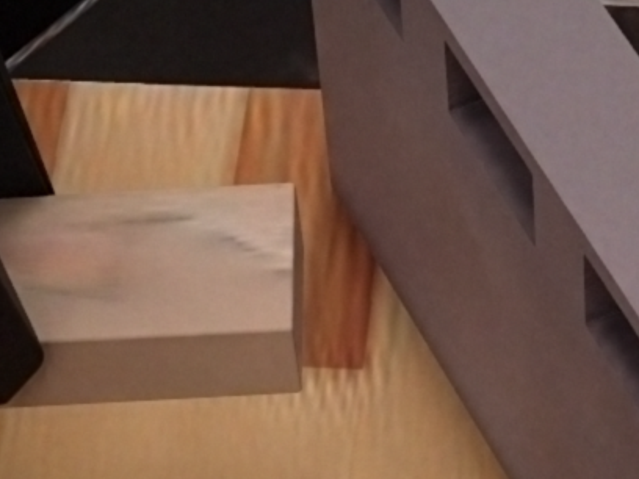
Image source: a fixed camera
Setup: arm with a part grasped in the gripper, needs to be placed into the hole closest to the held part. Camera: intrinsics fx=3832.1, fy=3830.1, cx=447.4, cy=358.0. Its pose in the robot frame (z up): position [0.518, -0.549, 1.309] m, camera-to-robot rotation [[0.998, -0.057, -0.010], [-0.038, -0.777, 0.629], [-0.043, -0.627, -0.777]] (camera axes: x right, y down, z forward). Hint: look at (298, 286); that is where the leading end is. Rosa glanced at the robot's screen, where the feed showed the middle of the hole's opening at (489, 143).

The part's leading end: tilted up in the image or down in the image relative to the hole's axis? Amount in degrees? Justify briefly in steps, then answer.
Leading end at (298, 286)
30 mm back along its center line: (94, 297)
If it were straight, that would be at (108, 359)
The difference has a component of 62.9 px up in the image
At about 6.9 px/mm, that's 62.9 / 6.9 = 9.1 mm
Its back end leans asin(9.1 / 30) = 18° that way, so its leading end points down in the image
=> Down, 18°

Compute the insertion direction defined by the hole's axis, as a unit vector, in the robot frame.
[0.92, 0.39, 0.00]

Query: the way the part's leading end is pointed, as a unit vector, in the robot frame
[1.00, -0.02, 0.02]

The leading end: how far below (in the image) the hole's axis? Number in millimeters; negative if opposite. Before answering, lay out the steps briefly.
Leading end at (298, 286), hole at (489, 143)
Gap along the axis ≈ 36.6 mm
Pushed straight in, it lands at (525, 200)
Its miss has a component of 66.7 px down in the image
Scale that way ≈ 6.72 px/mm
Offset = 66.7 / 6.72 = 9.9 mm
=> +9.9

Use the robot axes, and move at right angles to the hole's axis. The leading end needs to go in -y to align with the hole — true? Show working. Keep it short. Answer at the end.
Move down in the image ≈ -9.9 mm, along [0.30, -0.71, -0.63]
Move away from the camera ≈ 7.5 mm, along [-0.24, 0.58, -0.77]
y: -9.9 × -0.71 + 7.5 × 0.58 = 11.4 mm
=> No

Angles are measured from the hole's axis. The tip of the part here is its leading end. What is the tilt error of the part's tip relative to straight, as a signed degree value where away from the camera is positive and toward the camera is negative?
-17°

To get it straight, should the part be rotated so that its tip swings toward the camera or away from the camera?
Away from the camera

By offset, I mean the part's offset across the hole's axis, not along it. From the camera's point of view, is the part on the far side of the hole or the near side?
The near side

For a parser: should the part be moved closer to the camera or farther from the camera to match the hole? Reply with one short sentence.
It should be moved farther from the camera.

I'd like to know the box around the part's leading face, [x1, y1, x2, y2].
[293, 180, 304, 394]

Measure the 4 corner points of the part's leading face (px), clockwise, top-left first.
(295, 180), (304, 247), (302, 394), (293, 328)

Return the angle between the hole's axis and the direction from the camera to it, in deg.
75°

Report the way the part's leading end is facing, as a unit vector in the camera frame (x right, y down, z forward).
[1.00, -0.05, -0.04]
